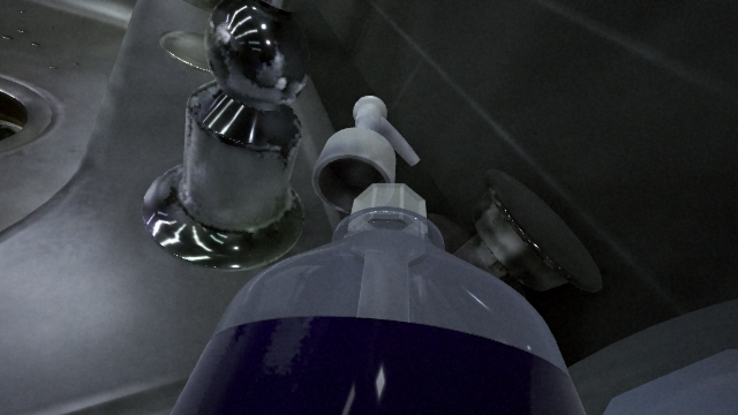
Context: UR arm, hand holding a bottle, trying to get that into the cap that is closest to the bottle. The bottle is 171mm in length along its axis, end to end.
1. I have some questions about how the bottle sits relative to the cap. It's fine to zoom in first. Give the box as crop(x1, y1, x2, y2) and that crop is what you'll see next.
crop(210, 95, 530, 415)
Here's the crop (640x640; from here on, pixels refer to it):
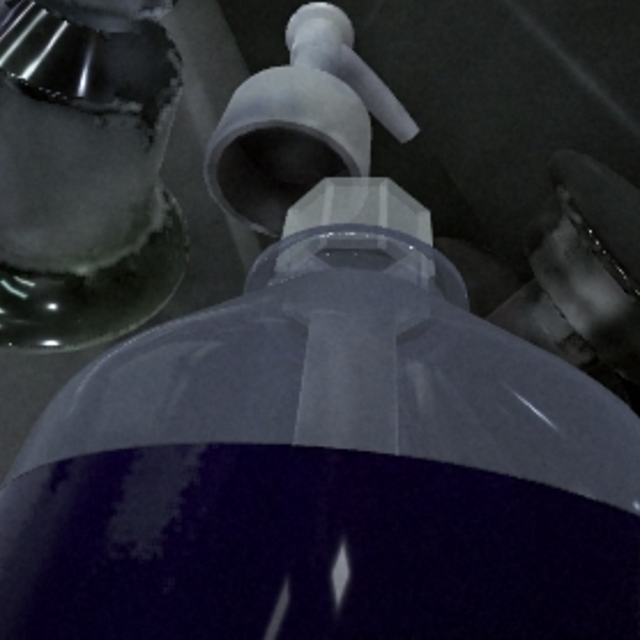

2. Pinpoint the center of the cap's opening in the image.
[284, 184]

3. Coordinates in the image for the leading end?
[358, 232]

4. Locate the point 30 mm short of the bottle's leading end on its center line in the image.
[342, 476]

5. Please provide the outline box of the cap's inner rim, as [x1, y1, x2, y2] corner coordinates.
[216, 126, 353, 233]

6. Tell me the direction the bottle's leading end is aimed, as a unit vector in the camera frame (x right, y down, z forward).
[0.10, -0.67, 0.74]

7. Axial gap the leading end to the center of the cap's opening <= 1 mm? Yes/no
No

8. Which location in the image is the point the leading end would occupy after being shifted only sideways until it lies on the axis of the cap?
[271, 236]

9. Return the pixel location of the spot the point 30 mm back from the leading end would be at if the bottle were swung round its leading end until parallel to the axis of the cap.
[335, 481]

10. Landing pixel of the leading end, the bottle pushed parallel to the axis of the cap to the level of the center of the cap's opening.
[362, 179]

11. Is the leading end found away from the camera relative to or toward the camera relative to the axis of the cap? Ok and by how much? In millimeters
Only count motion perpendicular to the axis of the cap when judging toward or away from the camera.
Toward, 3.5 mm

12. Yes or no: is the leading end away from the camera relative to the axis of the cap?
No

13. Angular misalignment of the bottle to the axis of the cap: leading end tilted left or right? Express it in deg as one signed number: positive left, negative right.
+1

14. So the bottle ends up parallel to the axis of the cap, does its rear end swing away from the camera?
Yes

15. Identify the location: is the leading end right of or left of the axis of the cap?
Right
